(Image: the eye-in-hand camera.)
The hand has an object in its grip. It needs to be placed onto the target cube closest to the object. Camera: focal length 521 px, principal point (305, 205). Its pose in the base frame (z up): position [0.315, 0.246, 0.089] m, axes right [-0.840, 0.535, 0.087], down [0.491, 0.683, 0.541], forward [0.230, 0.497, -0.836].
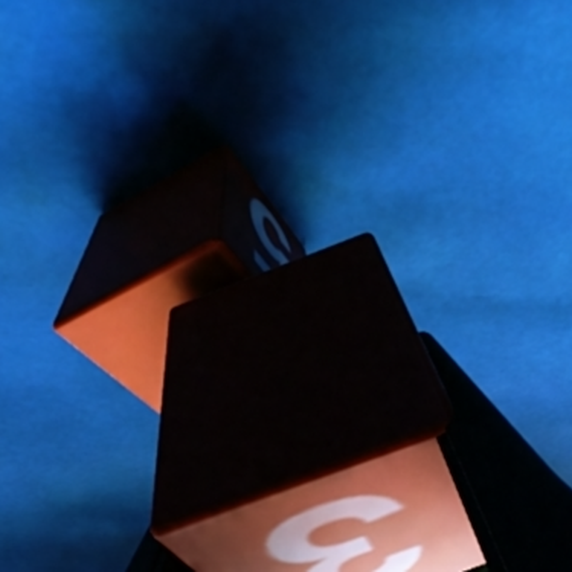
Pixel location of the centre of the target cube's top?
(193, 346)
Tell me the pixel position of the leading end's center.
(304, 336)
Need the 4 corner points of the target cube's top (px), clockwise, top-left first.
(46, 329), (217, 236), (324, 361), (174, 429)
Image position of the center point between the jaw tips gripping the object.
(335, 423)
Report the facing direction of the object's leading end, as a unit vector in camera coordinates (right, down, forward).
[-0.16, -0.53, 0.83]
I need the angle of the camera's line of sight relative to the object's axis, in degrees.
47 degrees
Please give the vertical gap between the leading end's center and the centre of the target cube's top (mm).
1.8 mm
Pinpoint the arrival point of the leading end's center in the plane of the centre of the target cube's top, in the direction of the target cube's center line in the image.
(303, 327)
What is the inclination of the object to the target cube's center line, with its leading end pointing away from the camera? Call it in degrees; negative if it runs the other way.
1
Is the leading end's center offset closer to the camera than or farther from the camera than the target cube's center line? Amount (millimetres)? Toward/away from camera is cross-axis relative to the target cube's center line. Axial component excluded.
Closer, 3.6 mm
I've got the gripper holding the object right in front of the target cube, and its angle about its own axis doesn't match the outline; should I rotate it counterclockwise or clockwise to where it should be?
Rotate it 10° counterclockwise.
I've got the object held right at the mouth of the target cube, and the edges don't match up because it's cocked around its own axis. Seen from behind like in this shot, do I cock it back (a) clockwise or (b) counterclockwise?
b
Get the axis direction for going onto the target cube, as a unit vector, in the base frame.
[0.00, 0.00, -1.00]
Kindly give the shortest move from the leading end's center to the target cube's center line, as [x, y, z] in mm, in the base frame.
[15.7, -7.0, 0.0]
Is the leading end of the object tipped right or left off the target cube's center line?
Left
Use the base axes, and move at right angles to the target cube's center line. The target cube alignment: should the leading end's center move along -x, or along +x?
+x
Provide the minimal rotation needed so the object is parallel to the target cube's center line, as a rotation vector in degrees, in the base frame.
[2, 4, 0]
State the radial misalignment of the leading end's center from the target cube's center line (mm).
17.2 mm
